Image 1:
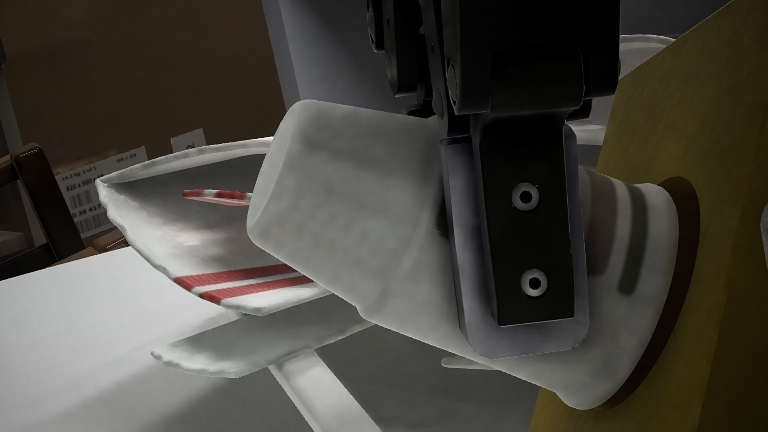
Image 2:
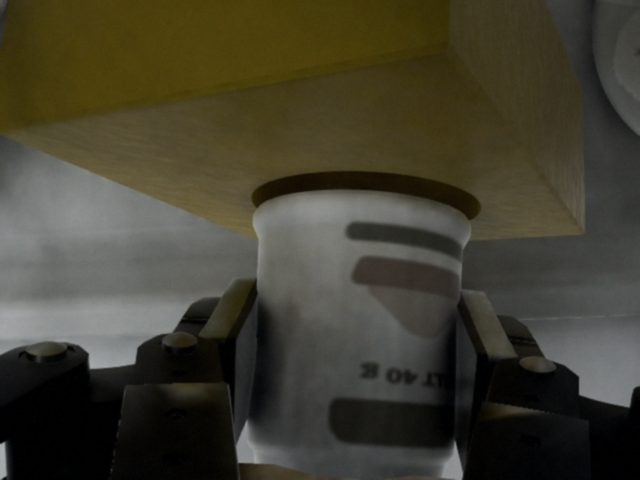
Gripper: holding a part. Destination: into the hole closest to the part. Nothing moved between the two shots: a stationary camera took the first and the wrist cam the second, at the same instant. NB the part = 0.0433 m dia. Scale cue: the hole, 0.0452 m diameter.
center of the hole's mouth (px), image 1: (637, 292)
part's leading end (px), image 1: (621, 298)
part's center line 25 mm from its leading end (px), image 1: (497, 252)
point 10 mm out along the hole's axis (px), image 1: (588, 274)
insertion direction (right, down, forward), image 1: [0.92, 0.34, 0.21]
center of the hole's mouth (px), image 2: (364, 207)
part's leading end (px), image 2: (361, 220)
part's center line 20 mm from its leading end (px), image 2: (356, 319)
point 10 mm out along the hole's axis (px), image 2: (362, 256)
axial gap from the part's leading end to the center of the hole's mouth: 2.2 mm
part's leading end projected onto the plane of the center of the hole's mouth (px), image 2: (361, 210)
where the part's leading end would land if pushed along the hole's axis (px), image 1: (631, 302)
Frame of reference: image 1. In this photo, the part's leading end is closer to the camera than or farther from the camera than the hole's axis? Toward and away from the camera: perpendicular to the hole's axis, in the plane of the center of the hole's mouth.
farther
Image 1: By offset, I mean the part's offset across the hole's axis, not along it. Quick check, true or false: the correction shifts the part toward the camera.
True
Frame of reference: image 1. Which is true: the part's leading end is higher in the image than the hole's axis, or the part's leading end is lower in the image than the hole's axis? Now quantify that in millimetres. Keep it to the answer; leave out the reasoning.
2.1 mm lower
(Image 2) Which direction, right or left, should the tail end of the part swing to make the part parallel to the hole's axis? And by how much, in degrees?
0°
